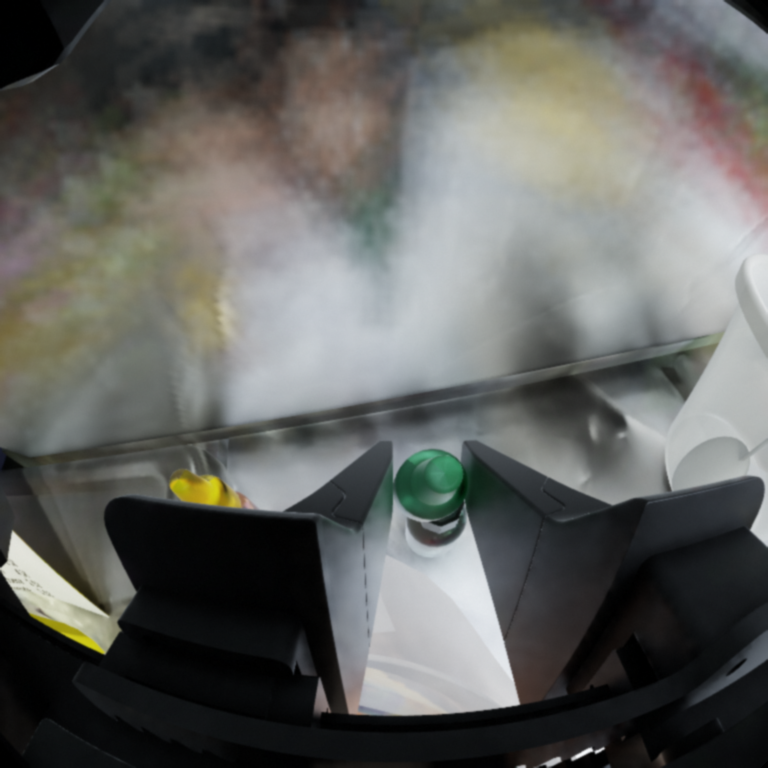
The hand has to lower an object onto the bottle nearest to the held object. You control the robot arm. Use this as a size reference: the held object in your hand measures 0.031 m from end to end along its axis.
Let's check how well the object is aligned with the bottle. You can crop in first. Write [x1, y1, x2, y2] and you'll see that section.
[340, 400, 520, 580]
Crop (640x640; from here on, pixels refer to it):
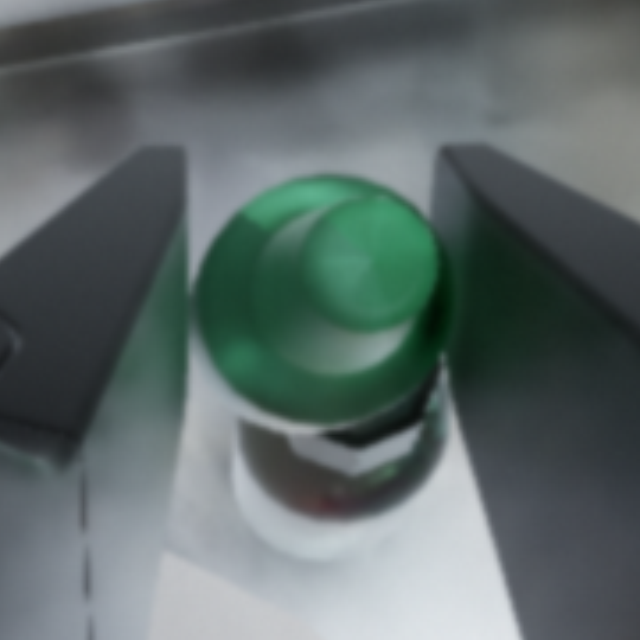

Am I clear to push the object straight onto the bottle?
No. Swing the object's upper end 5.5° left and 11.4° farther from the camera, pivoting on its leading end. Shift the object 5 mm right. Then push it straight on.
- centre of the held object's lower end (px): (306, 316)
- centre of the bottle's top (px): (355, 366)
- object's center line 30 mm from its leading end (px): (347, 256)
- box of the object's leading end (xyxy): [186, 201, 424, 434]
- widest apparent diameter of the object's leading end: 239 px
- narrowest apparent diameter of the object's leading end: 230 px
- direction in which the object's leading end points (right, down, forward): [0.02, 0.40, 0.92]
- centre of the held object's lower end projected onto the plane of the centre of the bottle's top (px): (306, 356)
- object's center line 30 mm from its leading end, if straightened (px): (307, 165)
